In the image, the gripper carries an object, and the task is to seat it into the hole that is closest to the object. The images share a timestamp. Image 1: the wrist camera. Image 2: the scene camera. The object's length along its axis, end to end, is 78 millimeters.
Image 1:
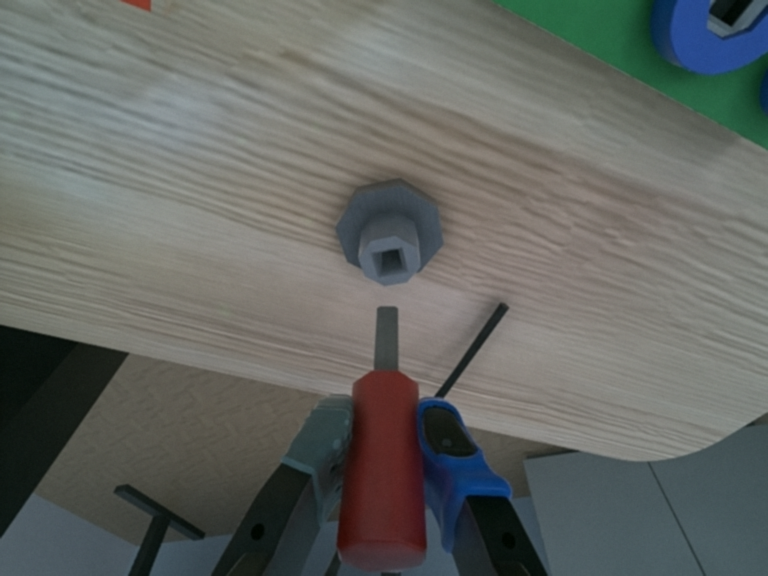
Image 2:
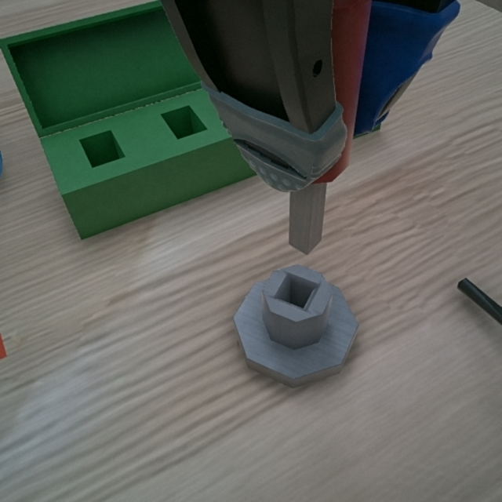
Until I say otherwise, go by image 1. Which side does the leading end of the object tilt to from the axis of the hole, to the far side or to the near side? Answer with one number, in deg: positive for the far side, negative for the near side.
0.5

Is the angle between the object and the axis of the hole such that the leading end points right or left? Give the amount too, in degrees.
0.2° right

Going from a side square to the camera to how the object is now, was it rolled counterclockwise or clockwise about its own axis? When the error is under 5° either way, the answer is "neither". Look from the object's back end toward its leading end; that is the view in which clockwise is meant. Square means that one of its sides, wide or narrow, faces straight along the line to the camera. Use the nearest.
neither

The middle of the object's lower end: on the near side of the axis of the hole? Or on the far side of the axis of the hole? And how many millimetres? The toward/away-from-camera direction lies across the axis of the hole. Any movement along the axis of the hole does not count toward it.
2.1 mm to the far side

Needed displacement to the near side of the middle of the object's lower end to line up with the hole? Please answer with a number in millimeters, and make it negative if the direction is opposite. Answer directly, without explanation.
2.1

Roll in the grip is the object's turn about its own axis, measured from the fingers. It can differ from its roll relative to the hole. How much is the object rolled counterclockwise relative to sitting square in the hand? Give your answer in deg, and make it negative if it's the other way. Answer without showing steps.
2.1

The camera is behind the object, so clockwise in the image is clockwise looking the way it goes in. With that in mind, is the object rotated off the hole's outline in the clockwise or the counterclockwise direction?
It's rotated off in the clockwise direction.
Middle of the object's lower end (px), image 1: (387, 311)
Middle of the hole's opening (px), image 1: (389, 262)
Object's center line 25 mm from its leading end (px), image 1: (386, 365)
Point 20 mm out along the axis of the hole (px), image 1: (389, 294)
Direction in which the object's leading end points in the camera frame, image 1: [0.02, -0.63, 0.78]
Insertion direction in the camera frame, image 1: [0.02, -0.63, 0.77]
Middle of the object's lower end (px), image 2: (304, 245)
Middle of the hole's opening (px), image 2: (297, 291)
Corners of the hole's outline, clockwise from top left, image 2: (288, 273), (318, 285), (305, 310), (274, 297)
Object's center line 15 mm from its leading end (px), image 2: (306, 212)
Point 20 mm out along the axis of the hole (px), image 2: (299, 256)
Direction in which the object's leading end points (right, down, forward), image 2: [0.04, 0.64, 0.76]
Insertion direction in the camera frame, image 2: [0.03, 0.64, 0.77]
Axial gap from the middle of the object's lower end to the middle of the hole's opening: 27.5 mm
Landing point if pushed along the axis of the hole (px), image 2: (301, 295)
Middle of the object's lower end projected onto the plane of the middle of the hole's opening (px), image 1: (388, 266)
